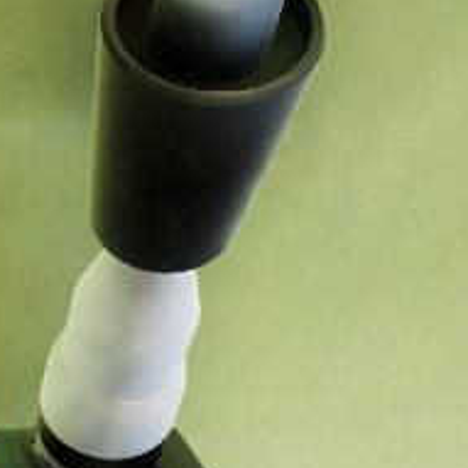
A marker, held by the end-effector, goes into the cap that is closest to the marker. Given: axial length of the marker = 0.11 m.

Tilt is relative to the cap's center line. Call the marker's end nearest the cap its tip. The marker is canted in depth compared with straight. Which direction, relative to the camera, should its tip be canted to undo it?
Toward the camera

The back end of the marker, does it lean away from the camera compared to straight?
No

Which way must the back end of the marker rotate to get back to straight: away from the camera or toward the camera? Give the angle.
Away from the camera, 4°
